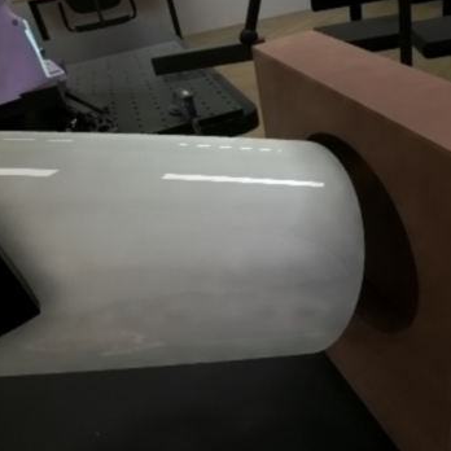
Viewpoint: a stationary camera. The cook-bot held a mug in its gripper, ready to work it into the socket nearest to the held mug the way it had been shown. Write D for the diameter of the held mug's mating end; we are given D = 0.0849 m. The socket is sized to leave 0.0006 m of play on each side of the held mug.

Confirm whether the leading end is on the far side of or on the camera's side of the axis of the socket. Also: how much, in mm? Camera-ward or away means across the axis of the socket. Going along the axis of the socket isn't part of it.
far side, 7.3 mm

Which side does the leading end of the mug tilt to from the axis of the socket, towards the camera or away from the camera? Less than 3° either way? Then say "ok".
away

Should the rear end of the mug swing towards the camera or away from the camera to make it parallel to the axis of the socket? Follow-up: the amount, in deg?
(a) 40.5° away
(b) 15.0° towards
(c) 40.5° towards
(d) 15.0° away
d

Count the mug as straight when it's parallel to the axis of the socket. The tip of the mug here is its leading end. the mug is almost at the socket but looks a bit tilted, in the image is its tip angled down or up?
its tip is angled down.

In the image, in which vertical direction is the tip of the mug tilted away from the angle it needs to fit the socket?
Down
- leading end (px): [300, 246]
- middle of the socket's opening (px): [348, 235]
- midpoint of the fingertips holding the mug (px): [12, 279]
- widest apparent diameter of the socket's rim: 217 px
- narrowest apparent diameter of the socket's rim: 91 px
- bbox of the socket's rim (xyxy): [296, 133, 418, 334]
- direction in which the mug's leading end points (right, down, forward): [0.87, 0.01, 0.49]
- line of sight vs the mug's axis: 58.5°
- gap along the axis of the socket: 18.0 mm
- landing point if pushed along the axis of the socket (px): [337, 230]
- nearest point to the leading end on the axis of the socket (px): [309, 252]
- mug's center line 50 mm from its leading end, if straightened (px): [184, 295]
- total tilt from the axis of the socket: 23.6°
